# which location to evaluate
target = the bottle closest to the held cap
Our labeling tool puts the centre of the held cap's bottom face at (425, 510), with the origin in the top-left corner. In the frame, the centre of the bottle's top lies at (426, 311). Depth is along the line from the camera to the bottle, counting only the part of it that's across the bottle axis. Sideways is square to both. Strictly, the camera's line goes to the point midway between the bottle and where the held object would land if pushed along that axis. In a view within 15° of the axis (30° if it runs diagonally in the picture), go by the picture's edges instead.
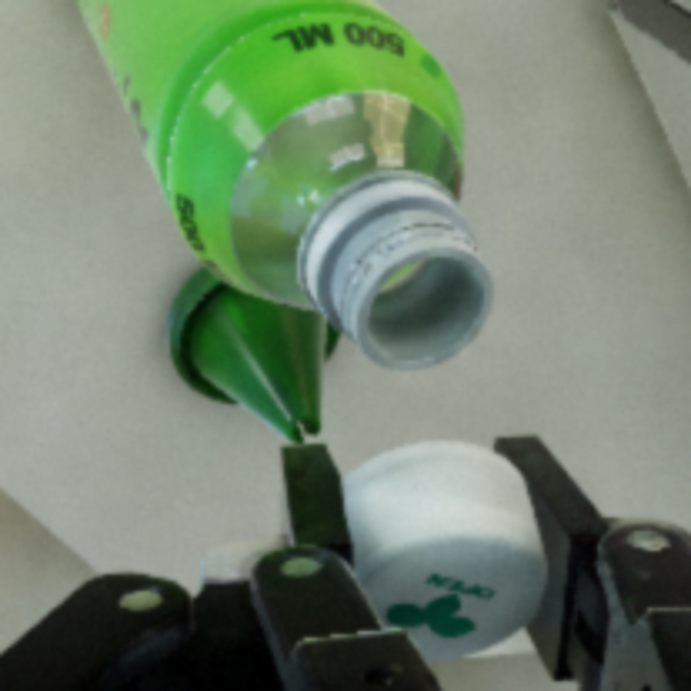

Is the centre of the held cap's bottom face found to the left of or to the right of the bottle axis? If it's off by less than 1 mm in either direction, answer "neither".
left
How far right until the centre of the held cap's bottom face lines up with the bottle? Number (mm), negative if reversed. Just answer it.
16
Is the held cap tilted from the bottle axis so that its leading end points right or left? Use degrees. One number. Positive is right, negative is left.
12
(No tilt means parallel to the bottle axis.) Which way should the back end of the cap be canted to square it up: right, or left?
It should be canted right.
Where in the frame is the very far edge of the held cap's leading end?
(460, 565)
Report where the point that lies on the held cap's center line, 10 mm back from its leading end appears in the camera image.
(436, 564)
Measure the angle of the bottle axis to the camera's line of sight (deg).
42°
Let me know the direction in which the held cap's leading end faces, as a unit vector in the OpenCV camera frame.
[0.01, -0.64, 0.76]
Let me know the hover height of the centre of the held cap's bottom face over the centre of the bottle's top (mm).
37 mm
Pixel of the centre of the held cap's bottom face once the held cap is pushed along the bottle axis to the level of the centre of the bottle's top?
(343, 359)
